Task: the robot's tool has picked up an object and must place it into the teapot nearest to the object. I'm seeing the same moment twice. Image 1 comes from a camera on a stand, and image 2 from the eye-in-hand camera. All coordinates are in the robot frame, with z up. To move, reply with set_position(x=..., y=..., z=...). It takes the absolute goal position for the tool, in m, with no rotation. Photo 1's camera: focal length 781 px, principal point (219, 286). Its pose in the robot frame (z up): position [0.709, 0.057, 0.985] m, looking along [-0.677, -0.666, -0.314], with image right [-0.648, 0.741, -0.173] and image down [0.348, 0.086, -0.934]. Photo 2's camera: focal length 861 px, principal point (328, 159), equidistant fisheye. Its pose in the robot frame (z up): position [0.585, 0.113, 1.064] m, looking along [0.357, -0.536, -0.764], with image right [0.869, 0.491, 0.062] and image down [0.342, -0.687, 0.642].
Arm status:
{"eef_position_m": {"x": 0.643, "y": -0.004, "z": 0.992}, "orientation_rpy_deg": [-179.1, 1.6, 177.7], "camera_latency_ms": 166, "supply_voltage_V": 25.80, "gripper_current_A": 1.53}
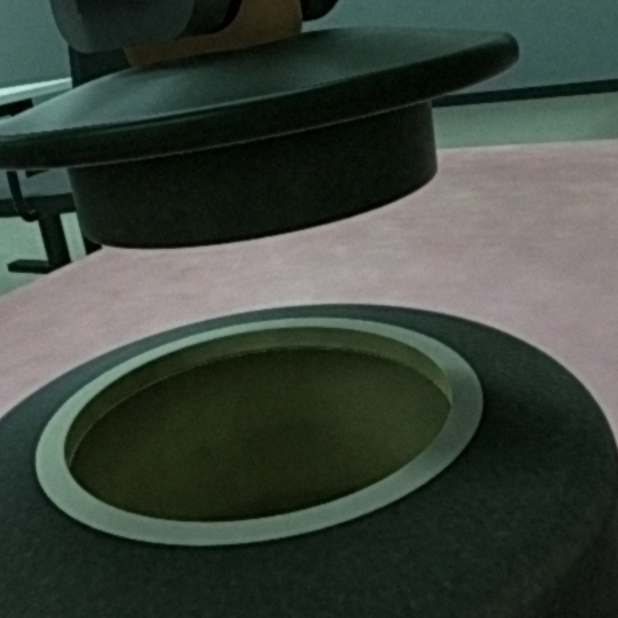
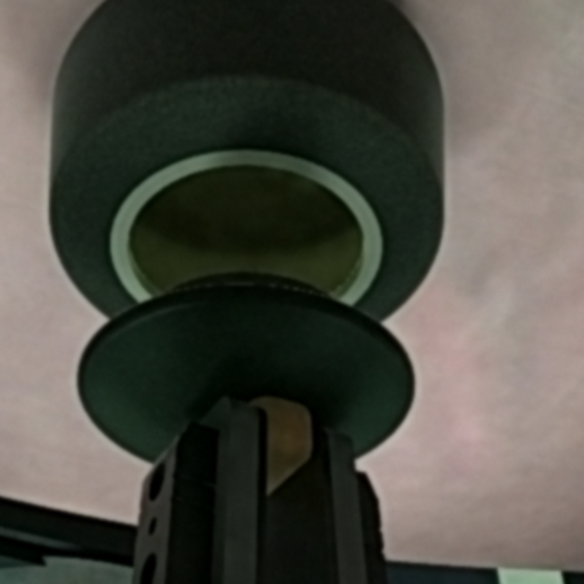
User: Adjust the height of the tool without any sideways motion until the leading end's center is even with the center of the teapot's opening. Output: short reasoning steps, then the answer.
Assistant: Now at {"x": 0.643, "y": -0.004, "z": 0.992}
Move by {"x": 0.000, "y": 0.000, "z": -0.028}
x: 0.643 + 0.000 = 0.643
y: -0.004 + 0.000 = -0.004
z: 0.992 - 0.028 = 0.964
So: set_position(x=0.643, y=-0.004, z=0.964)
